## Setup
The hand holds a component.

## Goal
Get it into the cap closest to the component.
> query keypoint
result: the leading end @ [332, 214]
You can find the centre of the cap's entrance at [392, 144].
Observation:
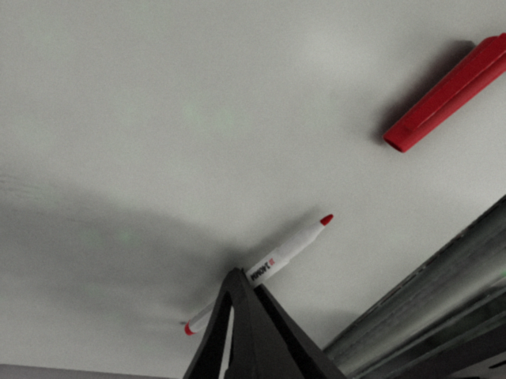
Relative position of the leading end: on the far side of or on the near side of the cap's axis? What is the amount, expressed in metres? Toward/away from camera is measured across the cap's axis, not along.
Unclear from this view: probably between 0.0020 m to the near side and 0.0090 m to the far side. A closer look or another angle would help.

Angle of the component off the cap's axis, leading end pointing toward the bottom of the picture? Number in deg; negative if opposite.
1

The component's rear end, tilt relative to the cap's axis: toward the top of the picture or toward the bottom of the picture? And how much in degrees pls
1° up

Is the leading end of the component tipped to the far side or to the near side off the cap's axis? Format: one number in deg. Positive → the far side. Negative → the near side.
4

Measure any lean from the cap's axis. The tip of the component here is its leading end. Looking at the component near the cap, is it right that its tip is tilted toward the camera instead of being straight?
No

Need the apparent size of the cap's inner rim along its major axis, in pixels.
24

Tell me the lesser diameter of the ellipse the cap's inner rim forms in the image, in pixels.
4

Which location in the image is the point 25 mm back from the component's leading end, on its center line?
[296, 244]

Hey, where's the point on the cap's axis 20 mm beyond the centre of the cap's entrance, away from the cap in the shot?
[353, 179]

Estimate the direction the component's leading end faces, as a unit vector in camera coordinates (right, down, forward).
[0.64, -0.68, -0.37]

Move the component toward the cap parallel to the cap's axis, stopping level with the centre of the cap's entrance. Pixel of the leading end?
[405, 154]

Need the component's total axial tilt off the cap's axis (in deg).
4
